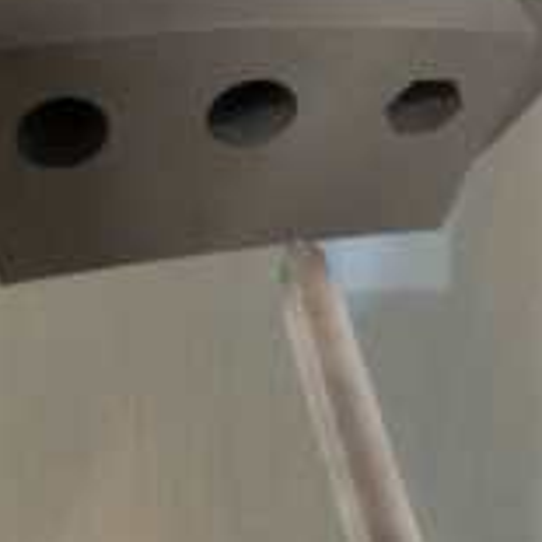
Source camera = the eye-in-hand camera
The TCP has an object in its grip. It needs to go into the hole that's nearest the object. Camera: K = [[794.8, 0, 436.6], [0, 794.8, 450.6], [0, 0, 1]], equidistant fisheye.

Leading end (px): (291, 232)
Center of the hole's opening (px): (252, 114)
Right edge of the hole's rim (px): (297, 101)
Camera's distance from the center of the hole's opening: 8.0 cm
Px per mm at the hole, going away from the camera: 7.1
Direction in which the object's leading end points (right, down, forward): [-0.31, -0.90, 0.31]
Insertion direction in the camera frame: [-0.32, -0.89, 0.31]
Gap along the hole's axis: 1.67 cm
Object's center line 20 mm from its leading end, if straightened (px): (358, 443)
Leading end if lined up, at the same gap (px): (290, 243)
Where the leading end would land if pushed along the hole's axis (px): (252, 102)

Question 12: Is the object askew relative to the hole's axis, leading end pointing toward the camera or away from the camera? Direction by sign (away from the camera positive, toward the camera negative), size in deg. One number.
-1

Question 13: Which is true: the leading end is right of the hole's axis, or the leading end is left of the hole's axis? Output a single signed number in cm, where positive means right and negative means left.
0.04

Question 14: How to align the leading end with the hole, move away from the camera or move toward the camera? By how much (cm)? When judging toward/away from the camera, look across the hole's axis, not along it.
Away, 0.15 cm

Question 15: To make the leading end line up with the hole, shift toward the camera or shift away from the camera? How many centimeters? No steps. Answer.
Away, 0.15 cm

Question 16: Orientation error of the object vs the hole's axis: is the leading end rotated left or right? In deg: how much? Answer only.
Right, 1°
